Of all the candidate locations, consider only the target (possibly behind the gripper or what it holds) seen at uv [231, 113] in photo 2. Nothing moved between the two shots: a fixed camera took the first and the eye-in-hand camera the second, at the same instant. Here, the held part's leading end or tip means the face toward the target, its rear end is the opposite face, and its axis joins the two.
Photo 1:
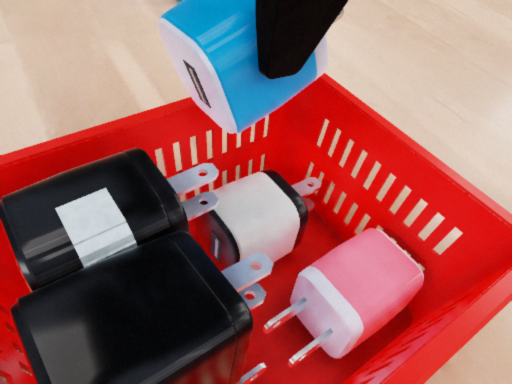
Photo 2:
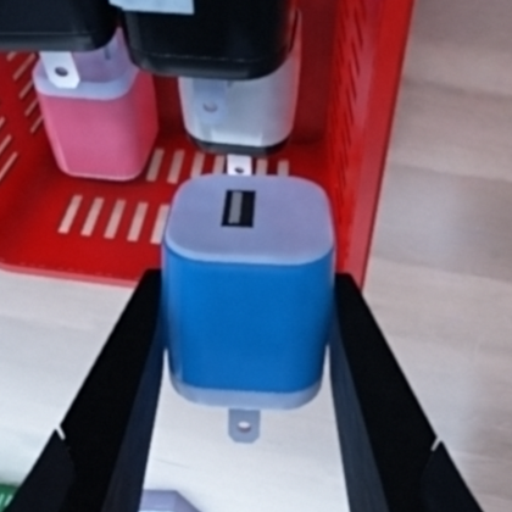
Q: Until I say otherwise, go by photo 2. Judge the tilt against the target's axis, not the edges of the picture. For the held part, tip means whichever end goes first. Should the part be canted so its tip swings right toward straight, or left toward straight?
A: Right
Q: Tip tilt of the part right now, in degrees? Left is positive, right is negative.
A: +3.0°
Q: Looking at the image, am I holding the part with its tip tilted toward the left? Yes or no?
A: Yes
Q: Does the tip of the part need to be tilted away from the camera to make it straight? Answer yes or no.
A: no
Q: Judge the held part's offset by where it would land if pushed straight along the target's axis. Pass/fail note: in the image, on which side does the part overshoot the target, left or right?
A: Right
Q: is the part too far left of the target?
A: no
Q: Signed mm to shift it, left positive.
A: 10.9 mm
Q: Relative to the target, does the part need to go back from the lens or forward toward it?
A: Forward toward the lens, 1.8 mm.
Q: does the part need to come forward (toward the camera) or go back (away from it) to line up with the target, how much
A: forward, 1.8 mm
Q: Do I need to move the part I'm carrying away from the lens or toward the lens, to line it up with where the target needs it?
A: I need to move it toward the lens.
